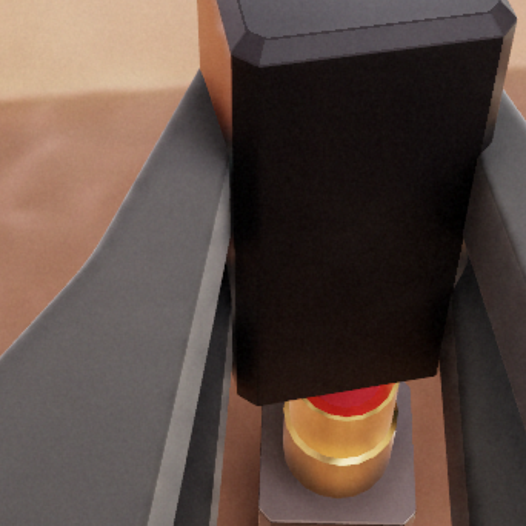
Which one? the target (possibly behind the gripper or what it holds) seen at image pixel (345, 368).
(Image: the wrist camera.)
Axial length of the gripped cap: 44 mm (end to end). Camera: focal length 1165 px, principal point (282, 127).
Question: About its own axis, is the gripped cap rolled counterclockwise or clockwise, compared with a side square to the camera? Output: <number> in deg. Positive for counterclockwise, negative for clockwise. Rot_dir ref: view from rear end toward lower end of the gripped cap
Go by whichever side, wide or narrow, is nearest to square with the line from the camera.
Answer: +16
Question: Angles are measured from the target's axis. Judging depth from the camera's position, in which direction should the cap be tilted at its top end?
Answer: Toward the camera's position
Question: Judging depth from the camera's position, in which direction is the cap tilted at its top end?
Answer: Away from the camera's position
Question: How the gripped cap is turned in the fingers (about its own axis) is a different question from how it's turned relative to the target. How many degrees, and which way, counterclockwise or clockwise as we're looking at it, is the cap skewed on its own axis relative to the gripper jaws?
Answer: 13 degrees counterclockwise
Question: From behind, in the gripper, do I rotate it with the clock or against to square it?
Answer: with
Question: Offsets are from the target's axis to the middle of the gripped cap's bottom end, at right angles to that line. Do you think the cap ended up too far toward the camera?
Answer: Yes
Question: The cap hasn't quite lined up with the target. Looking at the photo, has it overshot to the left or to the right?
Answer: It has overshot to the left.
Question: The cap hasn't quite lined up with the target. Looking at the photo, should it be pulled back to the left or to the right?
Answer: It should be pulled back to the right.
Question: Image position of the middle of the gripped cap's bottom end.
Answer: (322, 303)
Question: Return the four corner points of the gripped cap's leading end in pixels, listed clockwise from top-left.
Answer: (205, 239), (394, 212), (452, 373), (239, 409)
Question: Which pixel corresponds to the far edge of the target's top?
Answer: (349, 319)
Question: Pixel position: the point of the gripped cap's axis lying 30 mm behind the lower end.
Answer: (338, 84)
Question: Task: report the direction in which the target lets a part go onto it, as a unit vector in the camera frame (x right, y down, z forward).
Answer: [-0.01, 0.60, 0.80]
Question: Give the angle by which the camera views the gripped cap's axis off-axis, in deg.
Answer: 37°
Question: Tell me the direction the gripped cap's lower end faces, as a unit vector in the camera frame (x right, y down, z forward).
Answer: [-0.02, 0.71, 0.71]
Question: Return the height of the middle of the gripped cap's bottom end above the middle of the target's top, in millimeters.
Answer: 24 mm
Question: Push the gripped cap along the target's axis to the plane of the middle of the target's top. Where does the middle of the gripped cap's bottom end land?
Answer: (316, 402)
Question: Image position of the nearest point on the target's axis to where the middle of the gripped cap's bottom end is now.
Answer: (356, 266)
